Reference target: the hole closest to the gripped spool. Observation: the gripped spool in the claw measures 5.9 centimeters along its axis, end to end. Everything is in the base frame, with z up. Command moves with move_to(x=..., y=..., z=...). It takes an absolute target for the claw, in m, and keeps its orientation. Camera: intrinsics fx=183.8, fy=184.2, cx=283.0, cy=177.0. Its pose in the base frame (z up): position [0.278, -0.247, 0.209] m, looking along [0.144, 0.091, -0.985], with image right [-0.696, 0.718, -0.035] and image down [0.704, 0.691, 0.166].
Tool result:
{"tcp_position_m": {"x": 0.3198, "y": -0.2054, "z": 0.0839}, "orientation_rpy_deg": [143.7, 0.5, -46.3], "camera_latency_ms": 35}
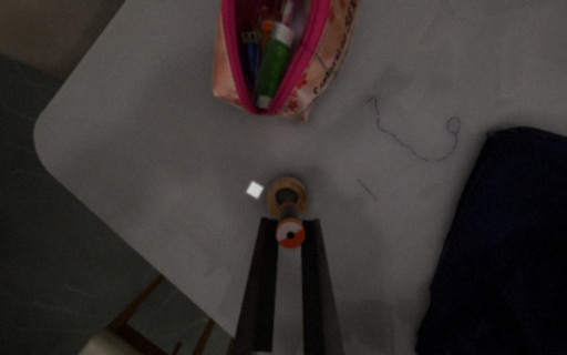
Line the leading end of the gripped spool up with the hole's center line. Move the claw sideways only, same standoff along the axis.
move_to(x=0.3201, y=-0.2087, z=0.0839)
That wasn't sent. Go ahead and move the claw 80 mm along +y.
move_to(x=0.3198, y=-0.1254, z=0.0839)
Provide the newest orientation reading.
[143.7, 0.5, -46.3]
